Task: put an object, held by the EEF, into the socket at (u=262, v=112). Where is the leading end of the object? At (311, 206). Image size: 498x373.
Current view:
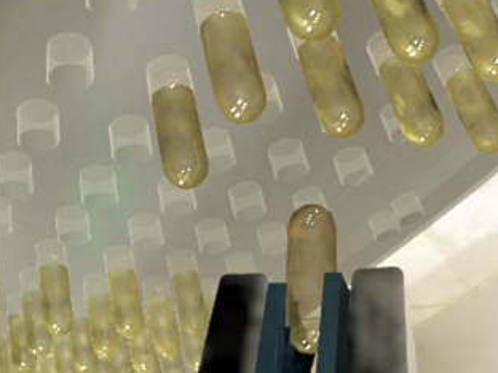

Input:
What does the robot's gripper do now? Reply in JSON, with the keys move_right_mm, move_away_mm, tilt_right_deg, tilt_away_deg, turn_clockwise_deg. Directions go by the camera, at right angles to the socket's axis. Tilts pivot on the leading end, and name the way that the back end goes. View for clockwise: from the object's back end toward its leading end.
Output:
{"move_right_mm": -2.8, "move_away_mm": 7.9, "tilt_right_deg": 16, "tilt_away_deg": 3, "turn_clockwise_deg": 0}
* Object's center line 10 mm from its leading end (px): (311, 278)
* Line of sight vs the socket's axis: 57 deg
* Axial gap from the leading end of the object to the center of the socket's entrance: 21.0 mm
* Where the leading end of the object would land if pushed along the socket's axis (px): (272, 78)
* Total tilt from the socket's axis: 16 deg
